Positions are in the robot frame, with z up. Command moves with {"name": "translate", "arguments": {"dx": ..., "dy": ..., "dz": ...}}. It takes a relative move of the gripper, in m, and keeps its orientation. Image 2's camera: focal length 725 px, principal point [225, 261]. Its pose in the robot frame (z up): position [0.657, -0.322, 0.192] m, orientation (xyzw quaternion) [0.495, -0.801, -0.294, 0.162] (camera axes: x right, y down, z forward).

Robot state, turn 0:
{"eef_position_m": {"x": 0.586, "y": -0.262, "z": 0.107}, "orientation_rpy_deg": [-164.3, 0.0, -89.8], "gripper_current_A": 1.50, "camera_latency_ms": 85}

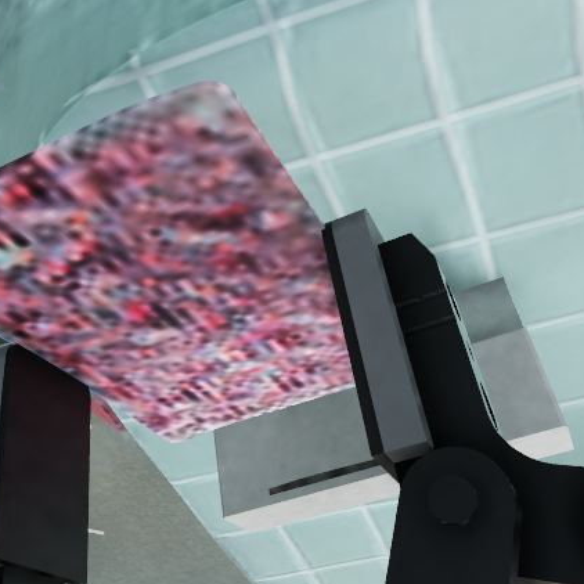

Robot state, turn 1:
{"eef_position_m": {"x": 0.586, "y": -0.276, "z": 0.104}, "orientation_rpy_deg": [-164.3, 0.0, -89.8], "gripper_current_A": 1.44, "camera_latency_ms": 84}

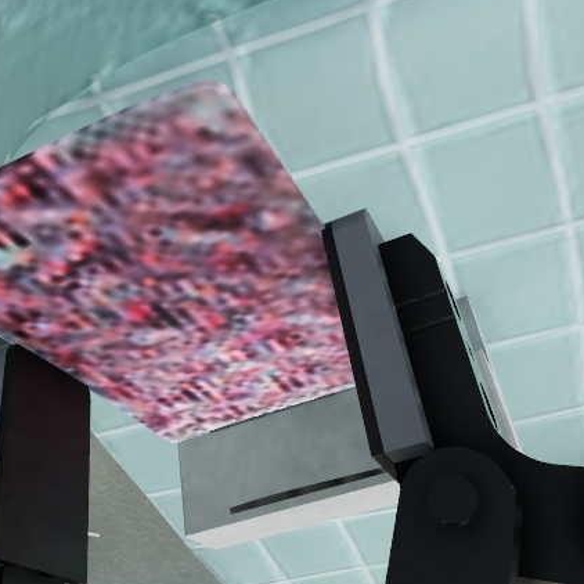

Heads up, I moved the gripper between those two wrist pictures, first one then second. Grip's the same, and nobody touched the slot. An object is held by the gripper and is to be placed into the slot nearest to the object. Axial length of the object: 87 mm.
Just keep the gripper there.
{"name": "translate", "arguments": {"dx": 0.000, "dy": 0.000, "dz": 0.000}}
